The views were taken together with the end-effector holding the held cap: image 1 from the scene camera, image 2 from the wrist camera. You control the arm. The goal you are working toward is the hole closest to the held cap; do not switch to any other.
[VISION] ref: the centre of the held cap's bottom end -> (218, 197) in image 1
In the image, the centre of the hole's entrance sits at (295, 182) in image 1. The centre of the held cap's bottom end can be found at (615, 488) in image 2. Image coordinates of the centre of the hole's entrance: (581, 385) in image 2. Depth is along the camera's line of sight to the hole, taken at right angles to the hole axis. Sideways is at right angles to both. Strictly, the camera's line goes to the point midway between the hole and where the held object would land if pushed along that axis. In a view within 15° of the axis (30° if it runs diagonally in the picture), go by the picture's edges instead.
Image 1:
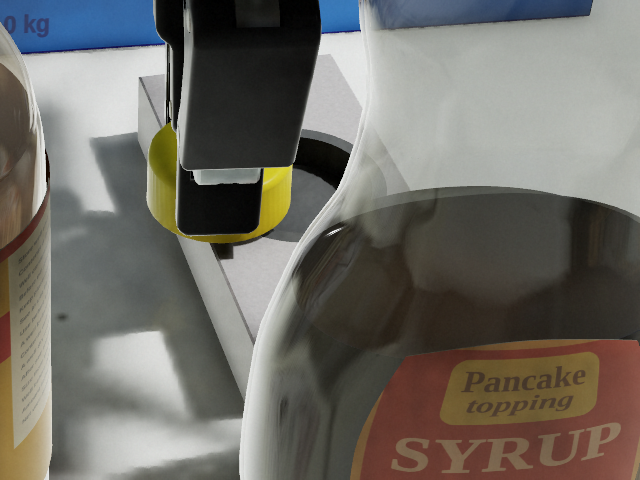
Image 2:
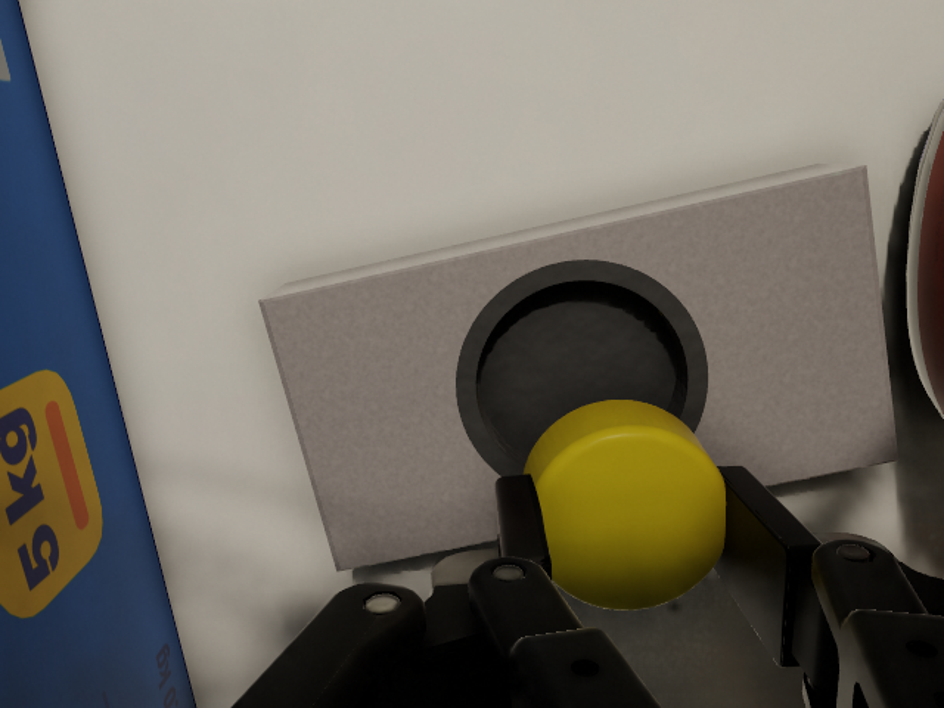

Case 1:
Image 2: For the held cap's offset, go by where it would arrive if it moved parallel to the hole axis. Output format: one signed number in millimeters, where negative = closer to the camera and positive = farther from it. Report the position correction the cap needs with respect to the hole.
-23.6
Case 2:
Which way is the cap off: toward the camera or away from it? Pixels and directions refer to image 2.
Away from the camera, 23.6 mm.
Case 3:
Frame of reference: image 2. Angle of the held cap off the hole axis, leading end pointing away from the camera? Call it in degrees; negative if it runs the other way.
-1
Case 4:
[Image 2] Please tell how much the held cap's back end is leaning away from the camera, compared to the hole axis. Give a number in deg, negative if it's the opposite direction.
1
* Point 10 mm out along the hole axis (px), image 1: (298, 154)
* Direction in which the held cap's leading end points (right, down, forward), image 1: [-0.05, 0.76, 0.64]
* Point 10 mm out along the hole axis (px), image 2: (587, 399)
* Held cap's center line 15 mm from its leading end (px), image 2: (627, 521)
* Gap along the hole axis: 1.0 mm
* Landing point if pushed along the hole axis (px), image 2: (614, 486)
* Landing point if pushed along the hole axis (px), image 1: (218, 200)
